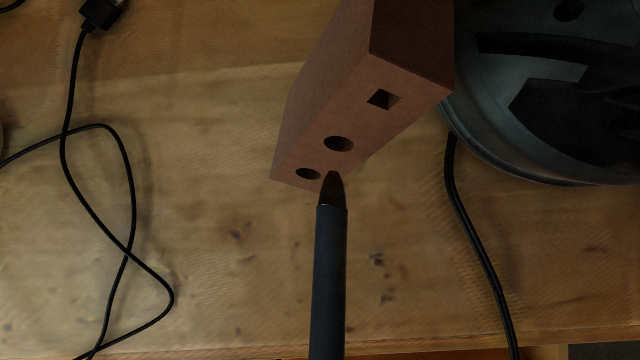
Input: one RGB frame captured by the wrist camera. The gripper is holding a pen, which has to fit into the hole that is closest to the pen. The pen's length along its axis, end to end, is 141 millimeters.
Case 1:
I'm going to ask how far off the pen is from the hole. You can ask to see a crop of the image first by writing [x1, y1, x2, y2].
[260, 100, 470, 310]
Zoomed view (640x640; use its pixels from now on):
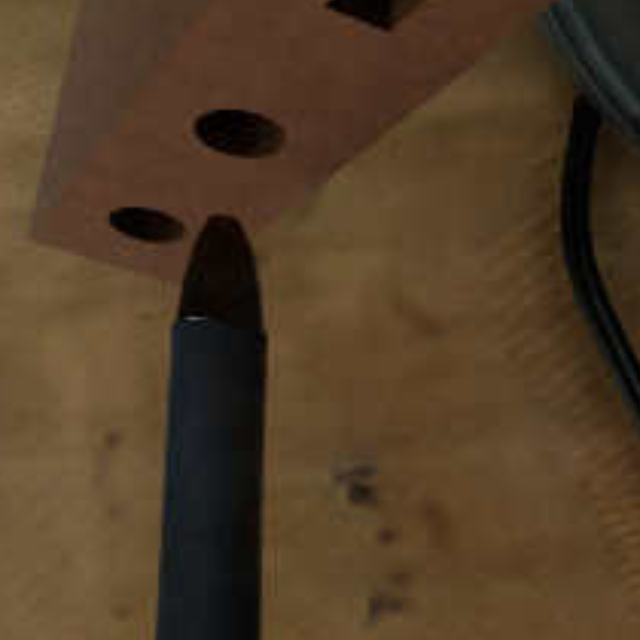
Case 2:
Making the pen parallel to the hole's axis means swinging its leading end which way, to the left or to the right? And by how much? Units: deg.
6 deg right
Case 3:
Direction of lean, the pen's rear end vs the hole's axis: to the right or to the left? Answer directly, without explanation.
right
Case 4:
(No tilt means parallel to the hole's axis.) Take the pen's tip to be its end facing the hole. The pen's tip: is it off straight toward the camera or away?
Toward, by 7°.
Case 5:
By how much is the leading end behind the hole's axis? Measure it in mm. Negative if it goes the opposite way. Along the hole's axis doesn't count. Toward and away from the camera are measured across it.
-2.4
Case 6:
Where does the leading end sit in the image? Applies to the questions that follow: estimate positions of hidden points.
(223, 216)
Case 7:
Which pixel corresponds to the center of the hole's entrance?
(240, 134)
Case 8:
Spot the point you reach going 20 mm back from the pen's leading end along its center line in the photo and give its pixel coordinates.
(216, 401)
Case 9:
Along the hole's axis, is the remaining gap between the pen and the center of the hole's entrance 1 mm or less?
no
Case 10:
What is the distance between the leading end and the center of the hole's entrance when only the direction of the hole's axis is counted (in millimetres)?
11.9
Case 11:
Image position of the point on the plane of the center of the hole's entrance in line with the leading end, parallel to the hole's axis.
(237, 122)
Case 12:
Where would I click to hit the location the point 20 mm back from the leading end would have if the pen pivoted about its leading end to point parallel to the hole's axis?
(197, 393)
